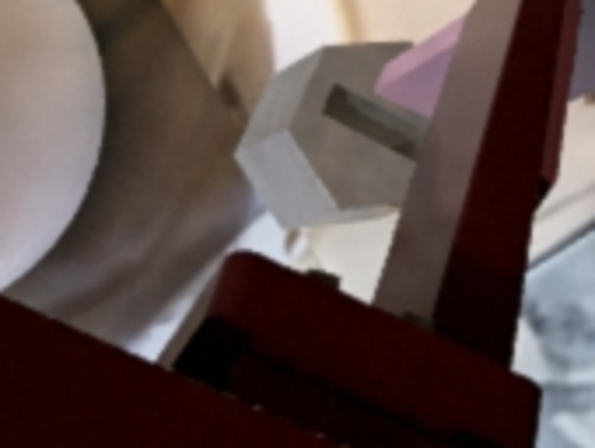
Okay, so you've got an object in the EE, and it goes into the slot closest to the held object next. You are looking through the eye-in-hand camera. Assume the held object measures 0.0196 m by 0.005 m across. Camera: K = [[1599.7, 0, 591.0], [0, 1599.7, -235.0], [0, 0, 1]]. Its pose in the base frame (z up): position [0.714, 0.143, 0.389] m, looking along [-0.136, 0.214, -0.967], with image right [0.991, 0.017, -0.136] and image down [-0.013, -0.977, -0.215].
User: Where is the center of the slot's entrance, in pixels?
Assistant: (376, 123)

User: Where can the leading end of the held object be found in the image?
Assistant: (430, 102)

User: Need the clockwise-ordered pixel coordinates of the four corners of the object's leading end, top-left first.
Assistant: (385, 65), (487, 113), (476, 140), (373, 92)

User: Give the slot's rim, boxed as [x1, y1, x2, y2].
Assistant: [320, 82, 431, 163]

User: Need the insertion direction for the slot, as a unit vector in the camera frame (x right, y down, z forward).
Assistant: [-0.46, 0.34, 0.82]

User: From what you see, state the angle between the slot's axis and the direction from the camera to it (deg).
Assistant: 22°

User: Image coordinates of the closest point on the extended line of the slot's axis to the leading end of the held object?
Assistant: (439, 95)

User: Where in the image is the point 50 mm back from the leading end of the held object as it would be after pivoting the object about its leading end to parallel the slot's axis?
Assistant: (561, 46)

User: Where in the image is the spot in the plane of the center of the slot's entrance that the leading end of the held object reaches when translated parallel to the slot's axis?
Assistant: (368, 130)

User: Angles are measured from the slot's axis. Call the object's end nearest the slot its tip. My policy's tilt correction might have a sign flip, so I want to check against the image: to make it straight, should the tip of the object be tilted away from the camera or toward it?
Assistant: The tip should be tilted toward the camera.

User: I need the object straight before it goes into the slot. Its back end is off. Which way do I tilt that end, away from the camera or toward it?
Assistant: Away from the camera.

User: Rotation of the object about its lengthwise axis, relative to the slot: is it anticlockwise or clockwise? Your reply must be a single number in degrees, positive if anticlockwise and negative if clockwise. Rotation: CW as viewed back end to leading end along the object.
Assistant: 1

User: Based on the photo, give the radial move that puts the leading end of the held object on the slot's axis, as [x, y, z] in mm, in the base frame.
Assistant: [1.2, 1.3, -1.1]

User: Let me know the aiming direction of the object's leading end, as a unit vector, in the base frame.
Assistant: [-0.49, -0.14, -0.86]

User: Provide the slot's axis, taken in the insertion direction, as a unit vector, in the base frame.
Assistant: [-0.57, -0.16, -0.81]

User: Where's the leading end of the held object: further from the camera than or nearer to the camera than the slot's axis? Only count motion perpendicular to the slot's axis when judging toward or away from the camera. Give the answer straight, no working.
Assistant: nearer

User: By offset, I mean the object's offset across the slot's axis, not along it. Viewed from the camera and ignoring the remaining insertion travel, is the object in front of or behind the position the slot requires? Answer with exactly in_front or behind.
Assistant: in_front
